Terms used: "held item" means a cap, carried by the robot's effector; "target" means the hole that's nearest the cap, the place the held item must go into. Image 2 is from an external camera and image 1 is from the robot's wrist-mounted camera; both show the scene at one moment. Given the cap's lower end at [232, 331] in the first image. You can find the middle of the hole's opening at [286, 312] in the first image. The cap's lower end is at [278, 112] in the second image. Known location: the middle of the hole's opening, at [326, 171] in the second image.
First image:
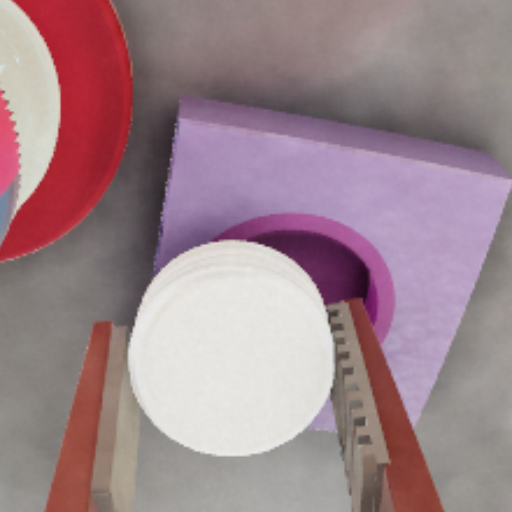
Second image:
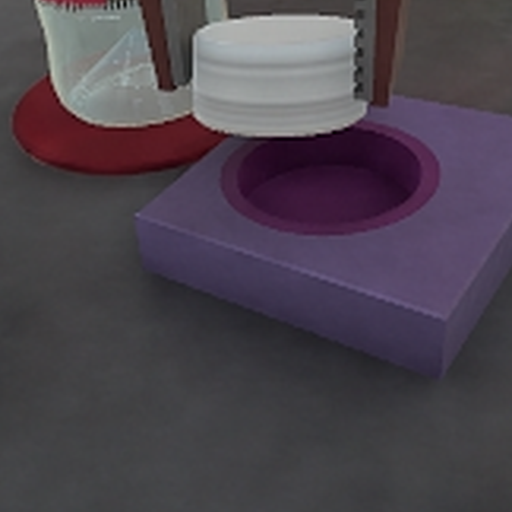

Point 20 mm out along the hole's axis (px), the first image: [293, 366]
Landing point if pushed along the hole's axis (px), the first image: [231, 300]
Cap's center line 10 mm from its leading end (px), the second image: [279, 69]
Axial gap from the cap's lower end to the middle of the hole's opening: 12.1 mm
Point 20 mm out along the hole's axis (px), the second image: [325, 93]
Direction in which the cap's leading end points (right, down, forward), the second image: [0.06, 0.91, 0.42]
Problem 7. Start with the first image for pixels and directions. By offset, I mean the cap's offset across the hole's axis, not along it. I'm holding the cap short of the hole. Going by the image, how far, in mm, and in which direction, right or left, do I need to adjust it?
12.1 mm, right
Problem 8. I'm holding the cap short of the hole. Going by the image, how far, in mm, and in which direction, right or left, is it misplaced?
12.1 mm, left
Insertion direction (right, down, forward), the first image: [0.04, -0.49, 0.87]
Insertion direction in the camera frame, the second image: [0.14, 0.79, 0.59]
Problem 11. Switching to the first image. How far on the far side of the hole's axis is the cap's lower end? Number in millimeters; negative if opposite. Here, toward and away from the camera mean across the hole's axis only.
-4.7
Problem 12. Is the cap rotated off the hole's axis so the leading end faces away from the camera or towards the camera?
Away
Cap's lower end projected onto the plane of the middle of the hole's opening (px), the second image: [281, 157]
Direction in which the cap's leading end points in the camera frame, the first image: [0.07, -0.29, 0.96]
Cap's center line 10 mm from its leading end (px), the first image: [231, 350]
